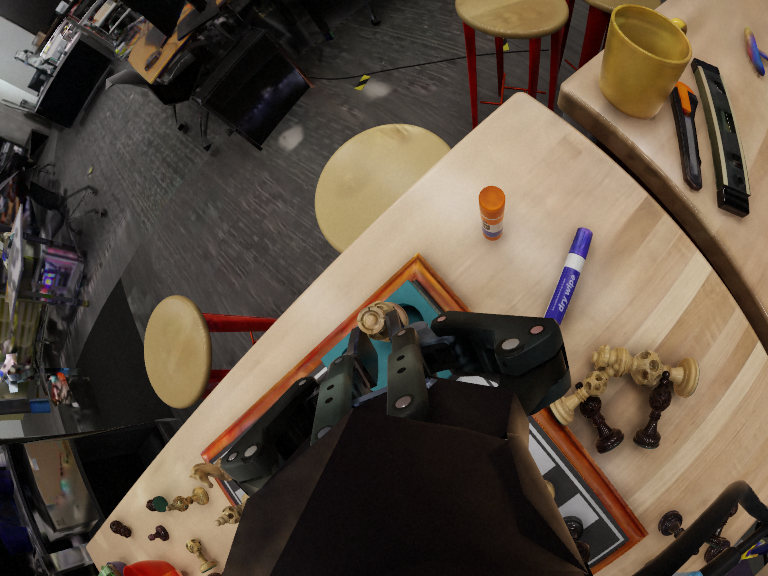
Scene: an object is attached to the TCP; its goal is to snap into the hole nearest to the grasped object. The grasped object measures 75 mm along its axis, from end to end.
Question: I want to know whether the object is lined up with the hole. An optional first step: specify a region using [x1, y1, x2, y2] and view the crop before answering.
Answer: [320, 240, 490, 410]
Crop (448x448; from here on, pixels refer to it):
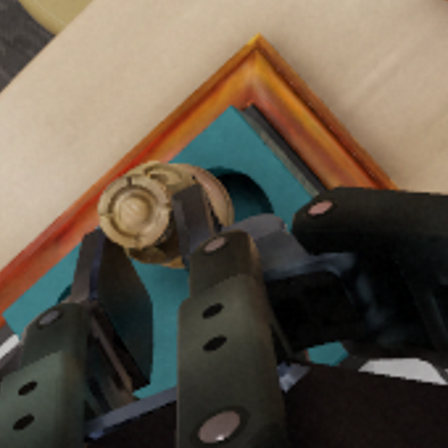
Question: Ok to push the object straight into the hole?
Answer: No. Tilt the object's back end 9 deg farther from the camera, pivoting on its leading end. Shift the object 9 mm closer to the camera. Then push it straight in.
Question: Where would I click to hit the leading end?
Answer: (182, 216)
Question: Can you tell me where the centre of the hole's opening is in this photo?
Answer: (219, 222)
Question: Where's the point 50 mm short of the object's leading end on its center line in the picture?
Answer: (152, 210)
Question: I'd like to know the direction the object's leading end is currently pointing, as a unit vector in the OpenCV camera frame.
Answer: [0.15, 0.12, 0.98]
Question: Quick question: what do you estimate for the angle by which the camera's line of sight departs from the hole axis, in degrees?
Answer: 15 deg
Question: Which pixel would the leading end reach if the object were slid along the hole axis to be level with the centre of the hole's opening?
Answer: (189, 217)
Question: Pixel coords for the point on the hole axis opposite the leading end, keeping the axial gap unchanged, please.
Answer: (213, 221)
